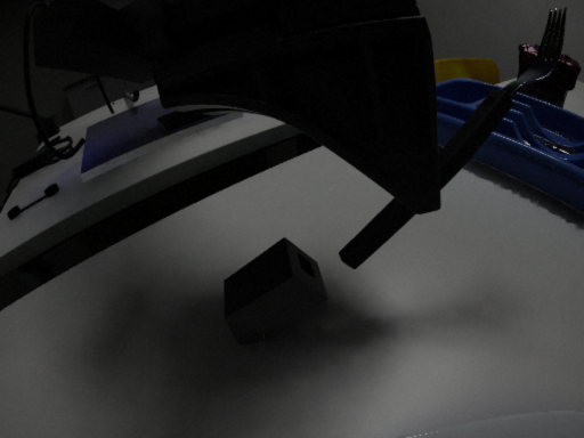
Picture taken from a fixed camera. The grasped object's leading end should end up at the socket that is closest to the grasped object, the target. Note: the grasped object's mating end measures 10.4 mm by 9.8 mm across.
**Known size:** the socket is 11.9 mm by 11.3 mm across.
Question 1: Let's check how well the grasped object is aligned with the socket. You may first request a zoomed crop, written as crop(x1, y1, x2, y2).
crop(270, 160, 420, 310)
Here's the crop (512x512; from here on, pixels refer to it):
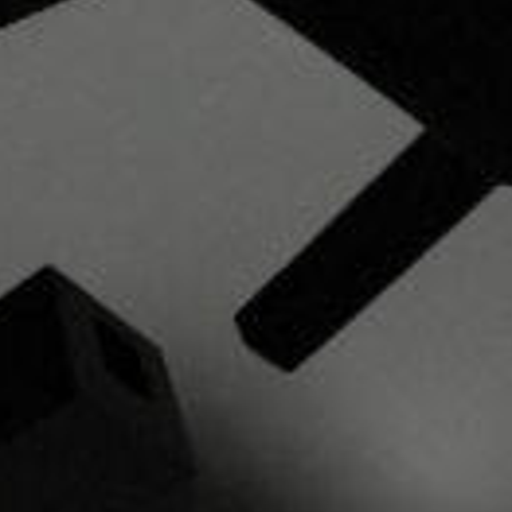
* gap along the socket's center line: 16.8 mm

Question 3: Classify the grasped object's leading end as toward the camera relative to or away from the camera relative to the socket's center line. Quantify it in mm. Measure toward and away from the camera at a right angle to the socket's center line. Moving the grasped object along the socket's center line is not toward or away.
away, 3.2 mm

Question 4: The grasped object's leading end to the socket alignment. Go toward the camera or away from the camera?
toward
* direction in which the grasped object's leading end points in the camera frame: [-0.66, 0.70, 0.27]
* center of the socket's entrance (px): (123, 359)
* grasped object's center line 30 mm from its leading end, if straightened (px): (437, 229)

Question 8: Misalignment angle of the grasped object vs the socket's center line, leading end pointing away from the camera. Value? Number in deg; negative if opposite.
0.2
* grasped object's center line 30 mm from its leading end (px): (414, 201)
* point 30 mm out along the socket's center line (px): (296, 243)

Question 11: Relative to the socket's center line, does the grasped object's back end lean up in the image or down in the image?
up

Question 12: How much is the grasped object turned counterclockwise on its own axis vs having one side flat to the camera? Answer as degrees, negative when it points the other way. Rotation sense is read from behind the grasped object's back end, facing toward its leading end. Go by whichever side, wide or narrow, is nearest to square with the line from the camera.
35.5
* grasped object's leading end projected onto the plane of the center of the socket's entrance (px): (164, 408)

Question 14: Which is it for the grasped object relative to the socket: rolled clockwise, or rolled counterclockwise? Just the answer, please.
clockwise
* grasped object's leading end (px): (259, 348)
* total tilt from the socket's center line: 9.6°
